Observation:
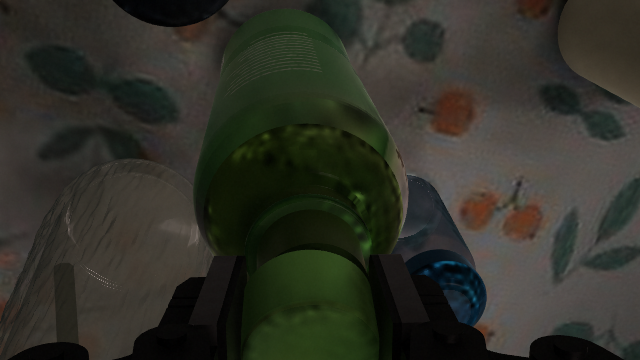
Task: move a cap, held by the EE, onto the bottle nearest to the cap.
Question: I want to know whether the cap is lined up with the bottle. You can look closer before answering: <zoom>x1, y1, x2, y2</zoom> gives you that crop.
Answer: <zoom>190, 130, 420, 360</zoom>
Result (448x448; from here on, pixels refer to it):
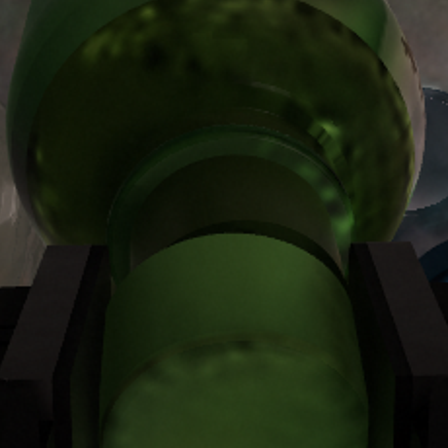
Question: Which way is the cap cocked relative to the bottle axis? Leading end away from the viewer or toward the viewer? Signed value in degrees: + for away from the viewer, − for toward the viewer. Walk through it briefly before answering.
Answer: Leading end at [228, 335]
10 mm back along its center line: [233, 394]
If it were straight, that would be at [234, 386]
The difference has a component of 8.7 px away from the viewer
At about 7.63 px/mm, that's 8.7 / 7.63 = 1.1 mm
Its rear end leans asin(1.1 / 10) = 6° that way, so its leading end points toward the viewer
Final answer: -6
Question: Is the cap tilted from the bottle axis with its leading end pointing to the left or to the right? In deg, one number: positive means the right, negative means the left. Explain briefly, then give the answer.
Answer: Leading end at [228, 335]
10 mm back along its center line: [233, 394]
If it were straight, that would be at [234, 386]
The difference has a component of 2.3 px to the left
At about 9.2 px/mm, that's 2.3 / 9.2 = 0.2 mm
Its rear end leans asin(0.2 / 10) = 1° that way, so its leading end points to the right
Final answer: 1
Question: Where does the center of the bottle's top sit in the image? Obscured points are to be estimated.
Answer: [241, 318]
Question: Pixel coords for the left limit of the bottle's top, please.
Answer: [129, 332]
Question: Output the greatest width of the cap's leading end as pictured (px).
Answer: 253 px
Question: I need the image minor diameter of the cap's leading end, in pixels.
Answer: 196 px
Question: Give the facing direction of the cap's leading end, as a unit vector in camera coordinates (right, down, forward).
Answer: [-0.06, -0.50, 0.86]
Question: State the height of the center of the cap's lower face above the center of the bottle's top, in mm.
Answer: 2.7 mm
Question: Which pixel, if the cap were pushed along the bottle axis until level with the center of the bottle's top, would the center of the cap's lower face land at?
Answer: [227, 322]
